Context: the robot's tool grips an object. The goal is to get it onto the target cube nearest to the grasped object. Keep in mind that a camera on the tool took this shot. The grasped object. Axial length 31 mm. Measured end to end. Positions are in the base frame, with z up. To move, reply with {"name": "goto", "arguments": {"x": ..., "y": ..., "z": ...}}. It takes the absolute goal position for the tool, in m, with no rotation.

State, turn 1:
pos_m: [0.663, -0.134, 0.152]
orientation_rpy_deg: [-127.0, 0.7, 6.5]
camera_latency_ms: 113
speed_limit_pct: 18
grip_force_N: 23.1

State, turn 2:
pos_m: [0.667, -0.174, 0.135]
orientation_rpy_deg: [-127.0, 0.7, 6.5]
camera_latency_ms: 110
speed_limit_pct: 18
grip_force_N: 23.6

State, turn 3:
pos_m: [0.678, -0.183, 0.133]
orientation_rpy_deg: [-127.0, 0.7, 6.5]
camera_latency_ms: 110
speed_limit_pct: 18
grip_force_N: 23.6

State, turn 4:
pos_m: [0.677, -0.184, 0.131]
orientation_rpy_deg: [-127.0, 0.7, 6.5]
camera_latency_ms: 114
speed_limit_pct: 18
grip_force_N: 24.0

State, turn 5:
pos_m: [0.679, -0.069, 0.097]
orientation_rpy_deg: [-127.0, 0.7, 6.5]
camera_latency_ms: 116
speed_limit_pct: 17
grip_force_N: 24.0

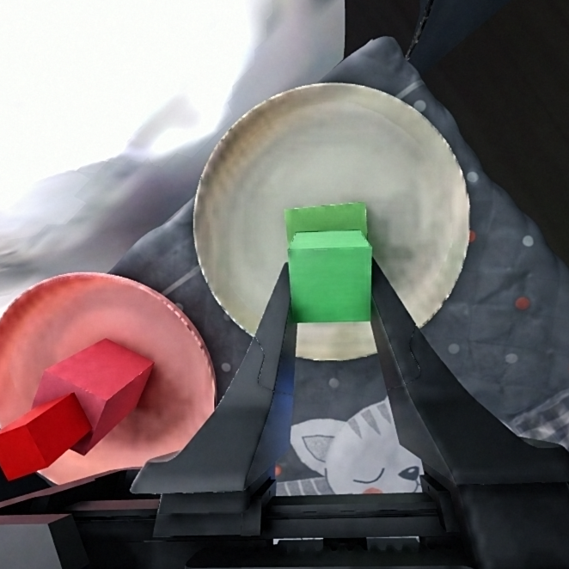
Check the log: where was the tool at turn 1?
[0.663, -0.134, 0.152]
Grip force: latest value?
24.0 N
